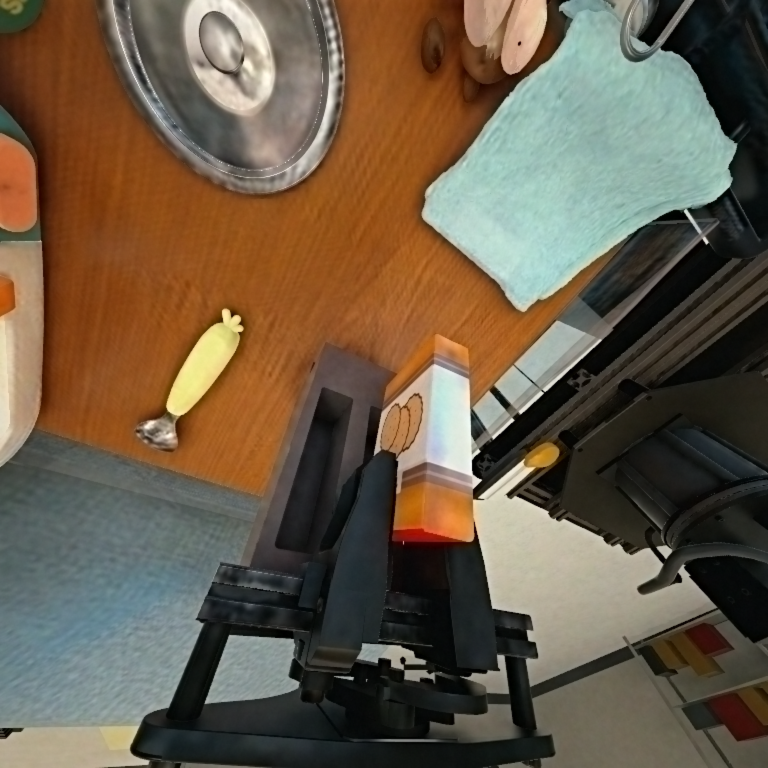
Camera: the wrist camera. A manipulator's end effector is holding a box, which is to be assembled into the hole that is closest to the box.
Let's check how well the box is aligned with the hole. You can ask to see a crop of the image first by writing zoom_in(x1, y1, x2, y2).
zoom_in(200, 300, 580, 680)
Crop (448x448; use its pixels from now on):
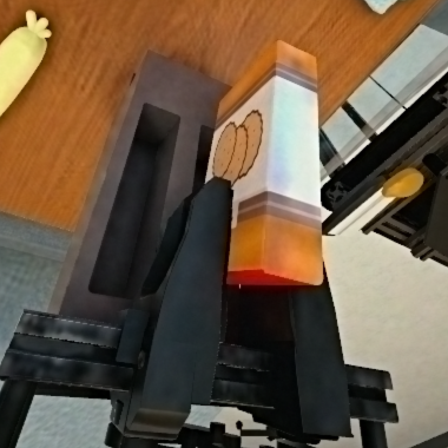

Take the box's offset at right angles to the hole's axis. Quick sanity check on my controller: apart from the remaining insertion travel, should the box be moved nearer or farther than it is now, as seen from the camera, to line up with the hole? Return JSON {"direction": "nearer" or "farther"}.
{"direction": "nearer"}

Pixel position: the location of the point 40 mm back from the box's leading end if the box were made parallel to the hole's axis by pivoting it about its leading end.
(287, 131)

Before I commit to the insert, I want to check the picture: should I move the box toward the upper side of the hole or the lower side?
Move it toward the lower side in the picture.

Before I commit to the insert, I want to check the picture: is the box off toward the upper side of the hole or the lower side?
It's off toward the upper side in the picture.

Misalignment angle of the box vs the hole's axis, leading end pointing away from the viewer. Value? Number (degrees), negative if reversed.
+9

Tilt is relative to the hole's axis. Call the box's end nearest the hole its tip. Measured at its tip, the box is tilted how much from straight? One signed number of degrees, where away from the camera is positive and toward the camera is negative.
+9°

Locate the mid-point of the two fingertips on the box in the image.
(242, 205)

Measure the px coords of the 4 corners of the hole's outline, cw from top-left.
(200, 123), (233, 136), (226, 316), (176, 307)

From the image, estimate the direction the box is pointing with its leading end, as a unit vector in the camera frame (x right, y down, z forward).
[-0.41, 0.46, 0.78]

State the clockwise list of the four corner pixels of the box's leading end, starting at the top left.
(219, 100), (251, 113), (231, 285), (186, 275)

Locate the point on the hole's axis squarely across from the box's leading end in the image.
(219, 197)

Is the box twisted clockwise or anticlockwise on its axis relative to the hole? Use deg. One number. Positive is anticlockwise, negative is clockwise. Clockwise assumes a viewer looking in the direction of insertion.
-1

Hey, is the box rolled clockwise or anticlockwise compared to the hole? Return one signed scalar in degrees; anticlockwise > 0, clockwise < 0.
-1

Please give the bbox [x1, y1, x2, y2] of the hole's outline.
[176, 123, 233, 316]

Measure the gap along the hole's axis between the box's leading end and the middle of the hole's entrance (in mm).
7 mm

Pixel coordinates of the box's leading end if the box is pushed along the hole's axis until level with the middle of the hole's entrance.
(216, 185)

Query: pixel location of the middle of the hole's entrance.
(211, 203)

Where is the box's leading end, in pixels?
(224, 179)
